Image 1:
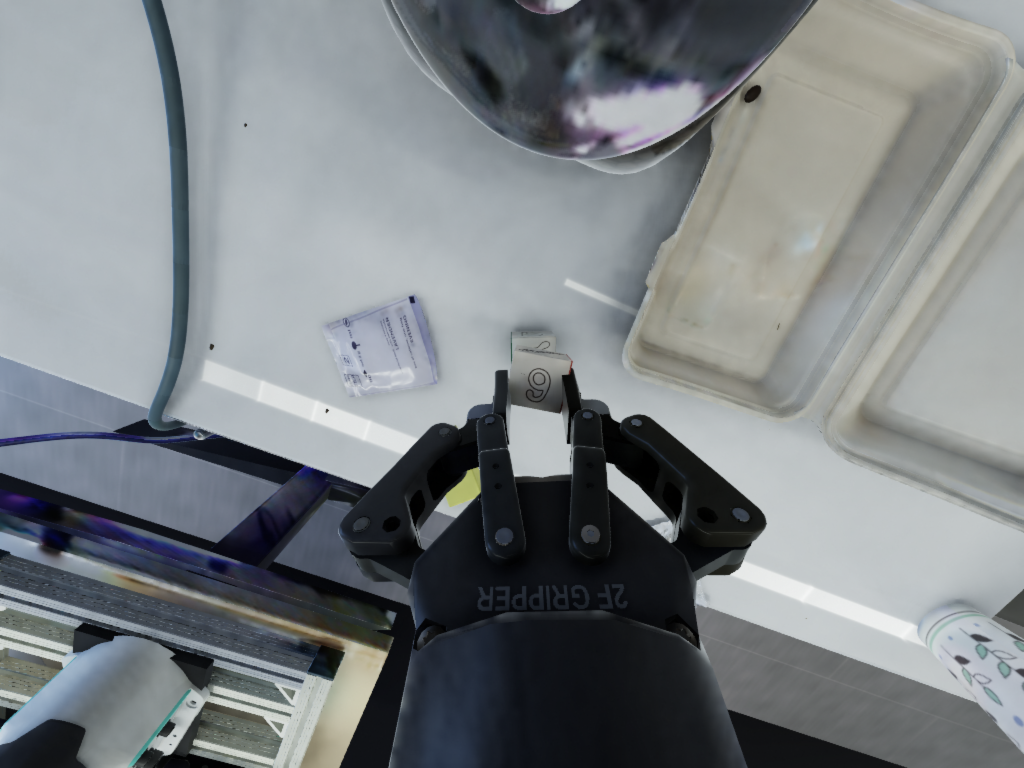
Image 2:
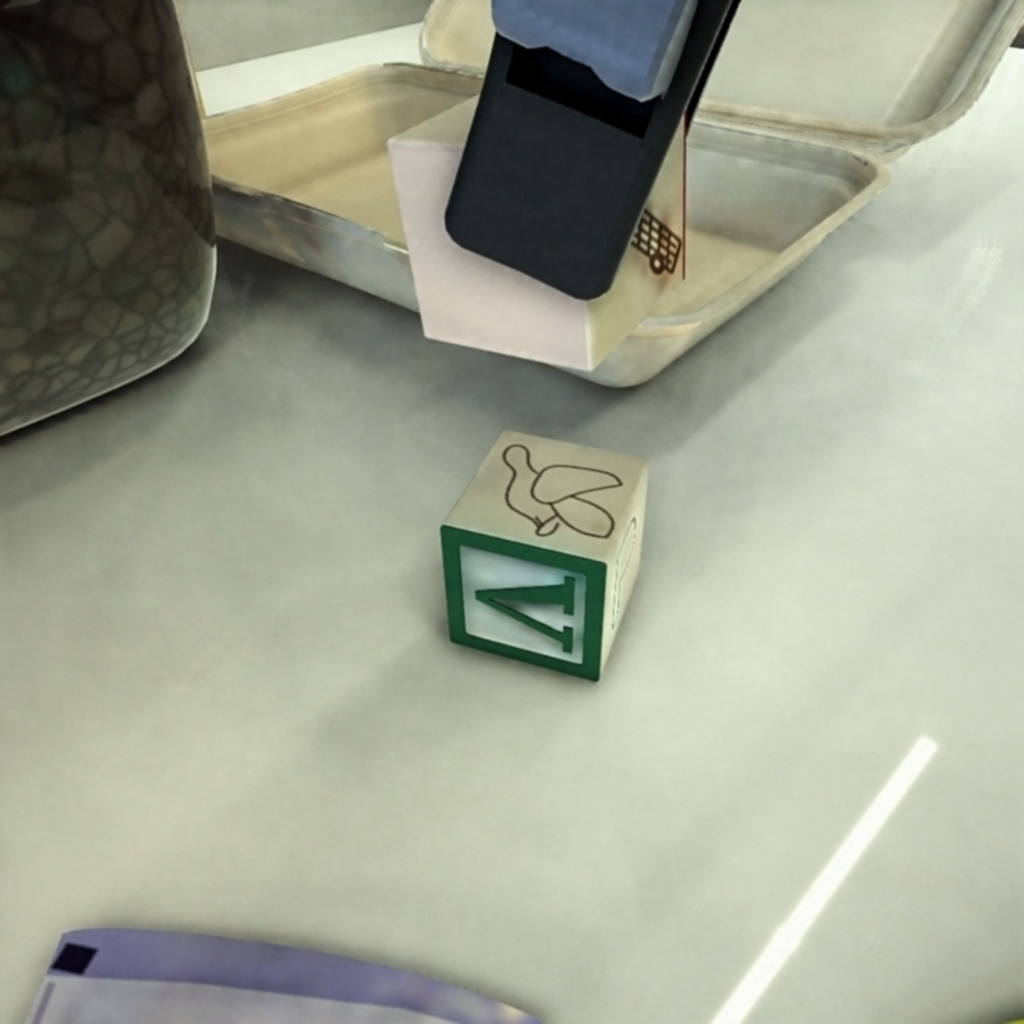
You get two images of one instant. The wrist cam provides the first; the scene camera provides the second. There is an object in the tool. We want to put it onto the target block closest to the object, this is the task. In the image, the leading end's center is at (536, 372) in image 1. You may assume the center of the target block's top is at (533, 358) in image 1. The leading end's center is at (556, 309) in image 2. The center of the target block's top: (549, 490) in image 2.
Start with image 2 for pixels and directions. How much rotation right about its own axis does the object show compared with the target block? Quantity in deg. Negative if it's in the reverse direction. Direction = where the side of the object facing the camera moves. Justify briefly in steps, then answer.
Across its leading end, its midline runs from (479, 296) to (642, 324)
Matched to the target block, that would run from (470, 304) to (649, 314)
So it's rolled about 12° left
Final answer: -12
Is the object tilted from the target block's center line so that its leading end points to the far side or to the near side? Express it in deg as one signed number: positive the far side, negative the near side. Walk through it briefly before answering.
If it were straight, the object would be seen about 63° from end-on
It's seen about 64° from end-on
Its back end leans 64 - 63 = 1° to the far side, so its leading end points to the near side
Final answer: -1
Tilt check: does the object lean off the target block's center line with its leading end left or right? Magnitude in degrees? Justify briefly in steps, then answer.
Leading end at (556, 309)
10 mm back along its center line: (551, 246)
If it were straight, that would be at (557, 247)
The difference has a component of 6.7 px left
At about 6.84 px/mm, that's 6.7 / 6.84 = 1.0 mm
Its back end leans asin(1.0 / 10) = 6° that way, so its leading end points right
Final answer: Right, 6°
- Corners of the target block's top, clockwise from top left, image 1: (510, 337), (556, 336), (555, 378), (511, 379)
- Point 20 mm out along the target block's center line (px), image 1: (534, 365)
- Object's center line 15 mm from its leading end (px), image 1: (537, 377)
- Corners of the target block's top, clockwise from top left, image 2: (502, 427), (652, 456), (607, 566), (437, 526)
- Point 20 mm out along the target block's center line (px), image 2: (550, 394)
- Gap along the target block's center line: 35.3 mm
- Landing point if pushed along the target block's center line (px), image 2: (554, 490)
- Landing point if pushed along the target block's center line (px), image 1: (533, 359)
